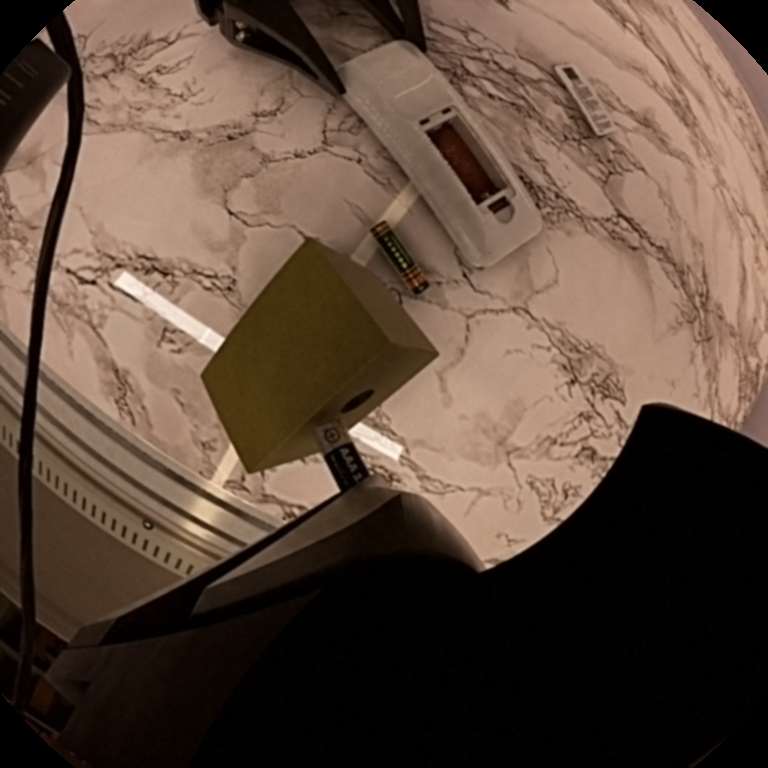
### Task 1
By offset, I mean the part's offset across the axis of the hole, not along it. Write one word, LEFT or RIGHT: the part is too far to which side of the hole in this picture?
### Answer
LEFT
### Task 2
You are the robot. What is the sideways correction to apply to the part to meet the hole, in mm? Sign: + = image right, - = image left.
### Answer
+12.4 mm
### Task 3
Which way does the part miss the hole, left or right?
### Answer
left
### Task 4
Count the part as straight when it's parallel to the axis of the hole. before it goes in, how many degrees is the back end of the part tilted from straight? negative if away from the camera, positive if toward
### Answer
+4°
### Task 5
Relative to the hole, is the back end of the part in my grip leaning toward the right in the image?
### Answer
No
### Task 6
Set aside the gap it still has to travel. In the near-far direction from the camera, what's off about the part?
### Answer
It's too near the camera.
